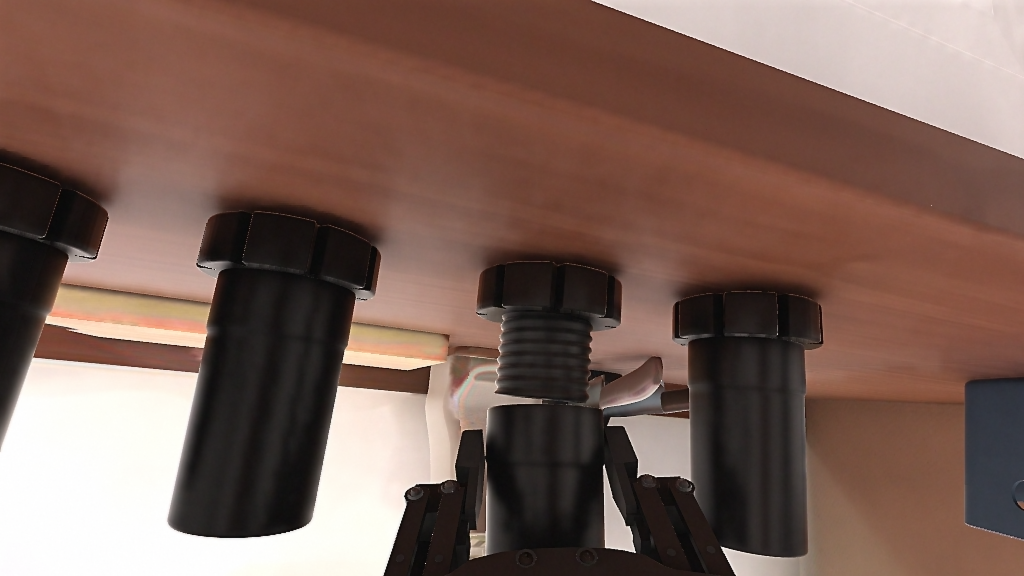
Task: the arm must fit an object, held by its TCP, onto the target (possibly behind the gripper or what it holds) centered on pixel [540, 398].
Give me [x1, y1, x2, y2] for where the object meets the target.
[400, 310, 660, 570]
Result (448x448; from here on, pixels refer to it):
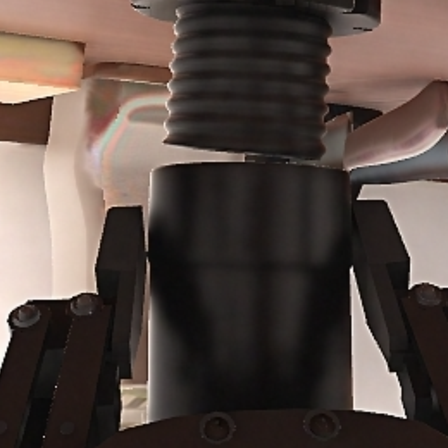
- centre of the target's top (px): x=241, y=153
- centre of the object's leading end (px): x=249, y=171
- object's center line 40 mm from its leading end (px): x=249, y=374
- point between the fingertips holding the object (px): x=248, y=240
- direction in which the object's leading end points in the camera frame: [0.02, -0.94, 0.33]
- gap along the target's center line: 3.8 mm
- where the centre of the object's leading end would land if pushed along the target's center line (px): x=250, y=154
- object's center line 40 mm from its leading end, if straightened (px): x=234, y=369
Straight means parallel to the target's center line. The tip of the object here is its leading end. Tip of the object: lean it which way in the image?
Right
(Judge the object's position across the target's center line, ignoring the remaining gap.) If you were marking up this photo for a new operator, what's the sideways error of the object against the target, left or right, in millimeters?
Right, 2.0 mm
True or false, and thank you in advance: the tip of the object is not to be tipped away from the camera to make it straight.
True
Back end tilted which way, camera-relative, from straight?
Toward the camera.
